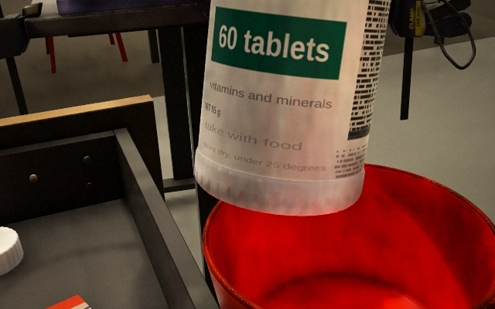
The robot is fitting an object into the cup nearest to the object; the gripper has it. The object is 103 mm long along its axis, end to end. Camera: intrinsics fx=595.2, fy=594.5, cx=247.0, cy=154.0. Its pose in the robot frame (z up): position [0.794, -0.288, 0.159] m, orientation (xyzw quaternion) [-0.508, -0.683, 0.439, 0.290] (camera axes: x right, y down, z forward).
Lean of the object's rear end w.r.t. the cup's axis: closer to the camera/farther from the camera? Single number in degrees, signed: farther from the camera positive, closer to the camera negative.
12
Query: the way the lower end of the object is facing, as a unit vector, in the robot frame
[0.24, -0.08, -0.97]
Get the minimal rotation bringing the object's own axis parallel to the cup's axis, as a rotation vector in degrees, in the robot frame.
[5, 14, 0]
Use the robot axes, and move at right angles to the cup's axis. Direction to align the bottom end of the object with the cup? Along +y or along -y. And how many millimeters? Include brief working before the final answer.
Move right ≈ 22.9 mm, along [-0.22, 0.97, 0.00]
Move farther from the camera ≈ -5.1 mm, along [-0.97, -0.22, 0.00]
y: 22.9 × 0.97 + -5.1 × -0.22 = 23.3 mm
So: 23.3 mm +y
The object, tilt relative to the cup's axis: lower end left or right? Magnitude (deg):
8° left
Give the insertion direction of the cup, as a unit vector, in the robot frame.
[0.00, 0.00, -1.00]
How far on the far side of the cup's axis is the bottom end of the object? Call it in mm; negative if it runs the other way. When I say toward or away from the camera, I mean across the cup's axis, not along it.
5.1
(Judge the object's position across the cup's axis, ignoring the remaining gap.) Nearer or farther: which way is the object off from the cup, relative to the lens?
Farther
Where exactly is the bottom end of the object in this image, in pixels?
(276, 189)
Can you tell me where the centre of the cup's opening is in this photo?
(348, 231)
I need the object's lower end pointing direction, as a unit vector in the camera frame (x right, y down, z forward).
[-0.11, 0.96, 0.26]
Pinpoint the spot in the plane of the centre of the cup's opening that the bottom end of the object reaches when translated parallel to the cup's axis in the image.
(277, 222)
